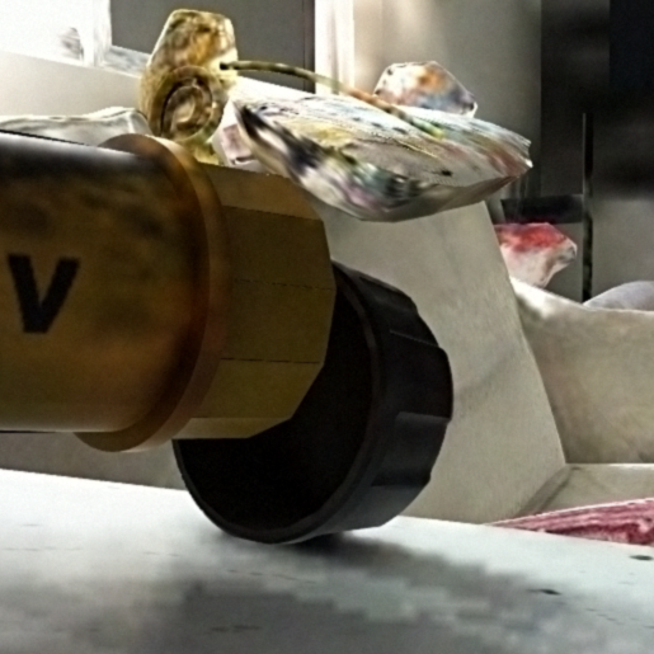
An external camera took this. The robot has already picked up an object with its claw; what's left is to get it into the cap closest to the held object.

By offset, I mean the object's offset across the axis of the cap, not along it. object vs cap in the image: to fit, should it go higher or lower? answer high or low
low

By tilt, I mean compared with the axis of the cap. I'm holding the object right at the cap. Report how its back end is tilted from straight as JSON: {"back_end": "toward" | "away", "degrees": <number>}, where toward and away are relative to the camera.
{"back_end": "away", "degrees": 7.0}

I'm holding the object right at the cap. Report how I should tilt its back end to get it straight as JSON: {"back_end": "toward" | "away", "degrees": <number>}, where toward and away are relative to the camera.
{"back_end": "toward", "degrees": 7.0}

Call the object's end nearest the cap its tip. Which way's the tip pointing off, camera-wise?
Toward the camera.

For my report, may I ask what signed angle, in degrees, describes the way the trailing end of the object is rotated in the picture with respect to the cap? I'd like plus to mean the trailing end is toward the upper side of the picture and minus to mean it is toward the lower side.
-5.5°
